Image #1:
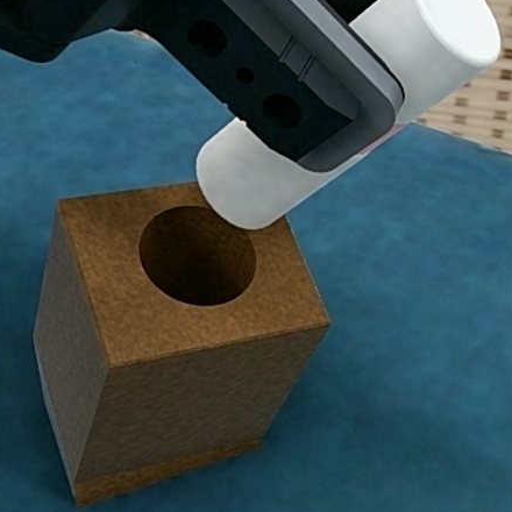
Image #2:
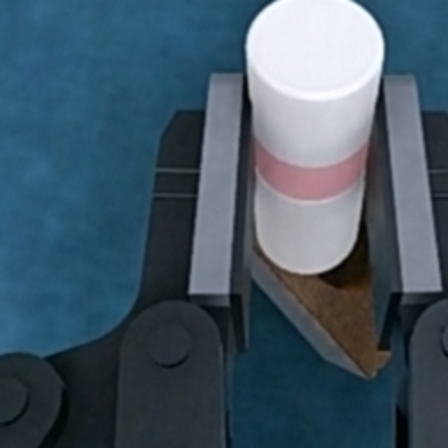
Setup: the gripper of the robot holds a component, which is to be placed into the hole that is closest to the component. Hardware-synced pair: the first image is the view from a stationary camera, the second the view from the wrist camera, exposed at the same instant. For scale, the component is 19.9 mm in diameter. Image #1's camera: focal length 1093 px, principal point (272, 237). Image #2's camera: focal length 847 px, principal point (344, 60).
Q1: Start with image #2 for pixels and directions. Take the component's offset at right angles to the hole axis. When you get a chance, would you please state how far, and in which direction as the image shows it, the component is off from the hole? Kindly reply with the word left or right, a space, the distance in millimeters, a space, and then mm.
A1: left 11.6 mm

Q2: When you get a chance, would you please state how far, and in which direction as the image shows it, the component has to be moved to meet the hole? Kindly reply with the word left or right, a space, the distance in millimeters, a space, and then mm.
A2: right 11.6 mm

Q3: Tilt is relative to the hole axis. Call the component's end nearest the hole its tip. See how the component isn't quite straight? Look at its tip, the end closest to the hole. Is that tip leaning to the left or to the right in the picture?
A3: Right

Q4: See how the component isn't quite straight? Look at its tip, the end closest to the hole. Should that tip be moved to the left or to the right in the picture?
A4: Left

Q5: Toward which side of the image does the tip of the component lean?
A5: Right

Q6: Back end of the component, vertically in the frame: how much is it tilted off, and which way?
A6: 22°, up

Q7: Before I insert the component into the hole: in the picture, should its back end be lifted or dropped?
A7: Dropped
